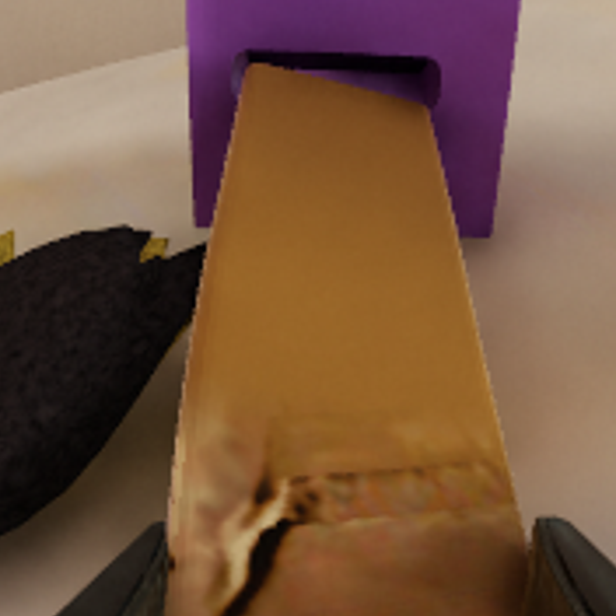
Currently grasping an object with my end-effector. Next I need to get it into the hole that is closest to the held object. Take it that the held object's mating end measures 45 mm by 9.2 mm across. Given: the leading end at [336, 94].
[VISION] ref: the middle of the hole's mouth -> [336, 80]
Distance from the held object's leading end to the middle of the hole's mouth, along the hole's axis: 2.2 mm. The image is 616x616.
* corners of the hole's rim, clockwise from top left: [231, 50], [443, 57], [438, 112], [231, 105]
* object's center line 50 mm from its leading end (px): [341, 207]
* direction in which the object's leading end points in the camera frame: [-0.04, -0.67, 0.74]
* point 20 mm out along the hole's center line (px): [335, 107]
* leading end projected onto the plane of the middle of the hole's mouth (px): [336, 92]

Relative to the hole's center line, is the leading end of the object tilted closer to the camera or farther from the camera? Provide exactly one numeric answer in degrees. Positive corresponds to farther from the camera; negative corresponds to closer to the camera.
-7

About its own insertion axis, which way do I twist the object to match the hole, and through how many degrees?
Counterclockwise, through 14 degrees.

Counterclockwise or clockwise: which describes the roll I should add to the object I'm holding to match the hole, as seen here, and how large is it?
Counterclockwise, 14°.

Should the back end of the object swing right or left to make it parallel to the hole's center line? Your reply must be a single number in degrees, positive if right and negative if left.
-2

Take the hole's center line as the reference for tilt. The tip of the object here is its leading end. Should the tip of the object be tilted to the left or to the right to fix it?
The tip should be tilted to the right.
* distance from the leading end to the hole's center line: 2.9 mm
